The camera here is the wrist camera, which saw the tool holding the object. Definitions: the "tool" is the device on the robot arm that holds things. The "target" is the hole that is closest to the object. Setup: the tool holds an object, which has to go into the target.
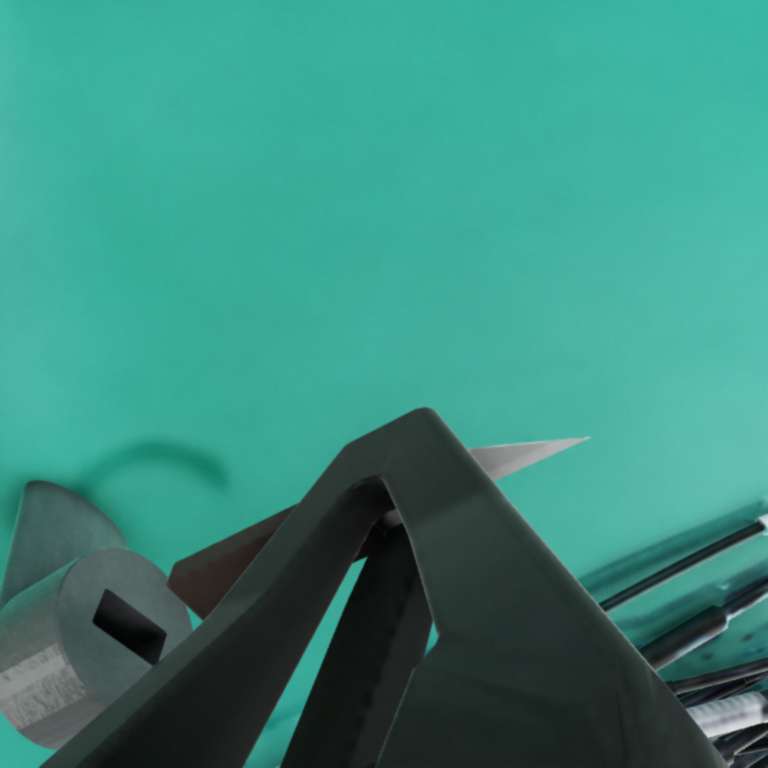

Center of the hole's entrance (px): (131, 627)
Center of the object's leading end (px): (187, 597)
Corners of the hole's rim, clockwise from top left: (105, 587), (167, 632), (156, 668), (91, 622)
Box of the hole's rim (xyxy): [91, 587, 167, 668]
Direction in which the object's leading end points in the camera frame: [-0.83, 0.43, 0.36]
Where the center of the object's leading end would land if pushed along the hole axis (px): (129, 628)
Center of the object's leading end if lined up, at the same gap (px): (188, 597)
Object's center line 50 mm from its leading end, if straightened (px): (464, 450)
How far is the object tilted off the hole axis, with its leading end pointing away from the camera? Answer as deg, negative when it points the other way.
-3
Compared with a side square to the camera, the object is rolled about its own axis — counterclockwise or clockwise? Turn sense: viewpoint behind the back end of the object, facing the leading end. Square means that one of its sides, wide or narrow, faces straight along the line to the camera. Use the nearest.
Counterclockwise
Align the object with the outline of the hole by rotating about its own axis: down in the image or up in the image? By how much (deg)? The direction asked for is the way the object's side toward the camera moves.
Down, 3°
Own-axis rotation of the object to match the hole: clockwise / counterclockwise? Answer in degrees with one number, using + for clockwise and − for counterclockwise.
-3
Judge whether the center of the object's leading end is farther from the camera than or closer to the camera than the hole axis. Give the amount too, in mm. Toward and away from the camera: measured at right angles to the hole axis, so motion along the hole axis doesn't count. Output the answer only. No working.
Closer, 0.3 mm
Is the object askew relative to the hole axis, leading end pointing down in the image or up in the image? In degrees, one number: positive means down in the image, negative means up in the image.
-2
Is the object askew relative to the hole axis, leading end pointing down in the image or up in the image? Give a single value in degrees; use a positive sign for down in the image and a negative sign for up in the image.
-2
